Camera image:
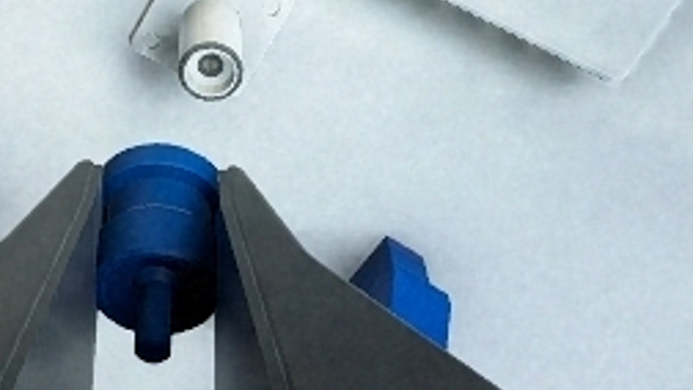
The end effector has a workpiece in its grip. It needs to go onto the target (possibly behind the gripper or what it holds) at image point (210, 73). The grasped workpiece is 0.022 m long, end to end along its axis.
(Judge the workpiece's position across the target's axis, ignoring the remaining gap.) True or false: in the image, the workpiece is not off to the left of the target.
False

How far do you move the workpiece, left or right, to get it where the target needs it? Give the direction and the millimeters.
5.7 mm right

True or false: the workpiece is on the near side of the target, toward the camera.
False

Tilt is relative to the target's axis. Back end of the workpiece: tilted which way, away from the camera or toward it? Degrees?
Away from the camera, 15°

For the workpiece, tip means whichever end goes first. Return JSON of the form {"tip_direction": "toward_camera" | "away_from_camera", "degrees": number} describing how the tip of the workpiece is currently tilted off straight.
{"tip_direction": "toward_camera", "degrees": 15}

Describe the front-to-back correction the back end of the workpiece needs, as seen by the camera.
Leaning toward the camera
